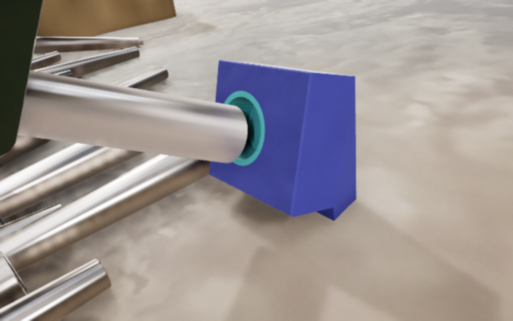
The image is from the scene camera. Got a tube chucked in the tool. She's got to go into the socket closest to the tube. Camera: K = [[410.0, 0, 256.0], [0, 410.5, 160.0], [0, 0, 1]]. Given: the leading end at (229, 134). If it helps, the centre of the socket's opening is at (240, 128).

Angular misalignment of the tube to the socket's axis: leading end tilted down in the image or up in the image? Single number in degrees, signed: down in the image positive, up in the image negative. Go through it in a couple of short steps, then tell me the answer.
Leading end at (229, 134)
50 mm back along its center line: (88, 112)
If it were straight, that would be at (85, 140)
The difference has a component of 27.8 px up in the image
At about 3.61 px/mm, that's 27.8 / 3.61 = 7.7 mm
Its rear end leans asin(7.7 / 50) = 9° that way, so its leading end points down in the image
Final answer: 9

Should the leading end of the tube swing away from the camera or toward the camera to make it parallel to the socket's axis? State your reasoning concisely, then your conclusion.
If it were straight, the tube would be seen about 54° from end-on
It's seen about 51° from end-on
Its rear end leans 54 - 51 = 3° toward the camera, so its leading end points away from the camera
Final answer: toward

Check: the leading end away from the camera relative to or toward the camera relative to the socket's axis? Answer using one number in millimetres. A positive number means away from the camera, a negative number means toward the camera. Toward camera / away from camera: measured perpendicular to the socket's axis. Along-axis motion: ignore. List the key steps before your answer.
Leading end at (229, 134), socket at (240, 128)
Gap along the axis ≈ 2.7 mm
Pushed straight in, it lands at (235, 134)
Its miss has a component of 5.4 px away from the camera
Scale that way ≈ 1.69 px/mm
Offset = 5.4 / 1.69 = 3.2 mm
Final answer: 3.2

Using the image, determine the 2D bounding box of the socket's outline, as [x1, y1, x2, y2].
[221, 96, 260, 159]

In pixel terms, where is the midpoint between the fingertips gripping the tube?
(9, 130)

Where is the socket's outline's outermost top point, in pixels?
(238, 96)

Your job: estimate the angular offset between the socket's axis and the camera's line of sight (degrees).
52°

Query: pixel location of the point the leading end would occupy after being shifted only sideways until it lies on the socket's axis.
(234, 128)
